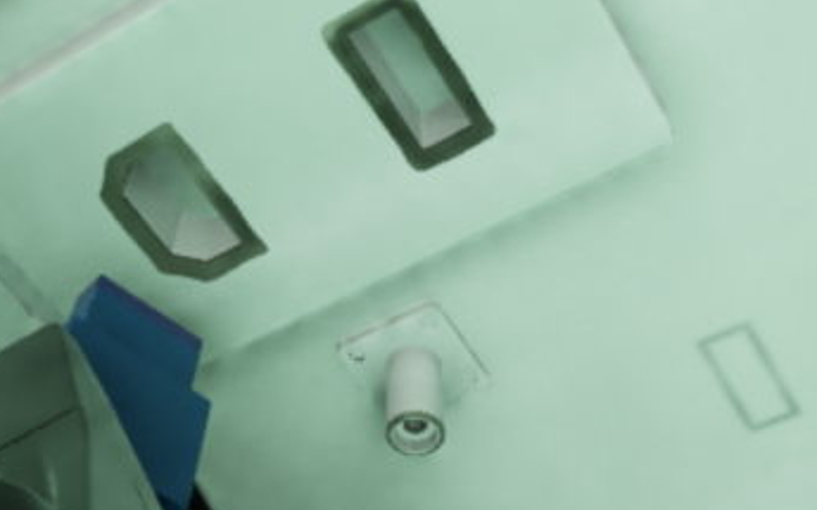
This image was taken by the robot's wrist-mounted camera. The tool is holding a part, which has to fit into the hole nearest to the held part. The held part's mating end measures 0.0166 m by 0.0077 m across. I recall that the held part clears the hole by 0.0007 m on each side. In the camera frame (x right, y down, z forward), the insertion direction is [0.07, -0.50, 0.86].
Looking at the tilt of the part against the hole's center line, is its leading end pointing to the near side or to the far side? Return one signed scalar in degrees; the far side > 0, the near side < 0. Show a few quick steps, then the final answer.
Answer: If it were straight, the part would be seen about 40° from end-on
It's seen about 47° from end-on
Its rear end leans 47 - 40 = 7° to the far side, so its leading end points to the near side
Final answer: -7
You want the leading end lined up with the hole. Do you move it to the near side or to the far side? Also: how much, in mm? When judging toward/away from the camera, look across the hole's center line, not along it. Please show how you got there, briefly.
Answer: Leading end at (136, 322), hole at (174, 211)
Gap along the axis ≈ 12.2 mm
Pushed straight in, it lands at (152, 269)
Its miss has a component of 61.6 px to the far side
Scale that way ≈ 5.91 px/mm
Offset = 61.6 / 5.91 = 10.4 mm
Final answer: 10.4 mm to the near side
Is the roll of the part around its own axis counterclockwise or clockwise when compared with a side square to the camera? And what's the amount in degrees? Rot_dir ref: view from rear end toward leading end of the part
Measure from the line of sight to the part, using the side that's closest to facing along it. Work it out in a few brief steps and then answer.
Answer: Across its leading end, its midline runs from (85, 289) to (186, 355)
Square to the camera, that would run from (75, 304) to (196, 340)
So it's rolled about 23° clockwise
Final answer: 23 degrees clockwise
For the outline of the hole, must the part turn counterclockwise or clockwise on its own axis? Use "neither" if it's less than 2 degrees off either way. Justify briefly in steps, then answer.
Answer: Across its leading end, its midline runs from (85, 289) to (186, 355)
Matched to the hole, that would run from (99, 280) to (172, 362)
So it's rolled about 18° counterclockwise
Final answer: clockwise
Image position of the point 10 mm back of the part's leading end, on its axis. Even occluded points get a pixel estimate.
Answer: (119, 379)
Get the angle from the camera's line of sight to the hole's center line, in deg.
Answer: 34
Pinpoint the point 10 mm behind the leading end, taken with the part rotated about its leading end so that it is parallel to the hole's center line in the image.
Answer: (121, 372)
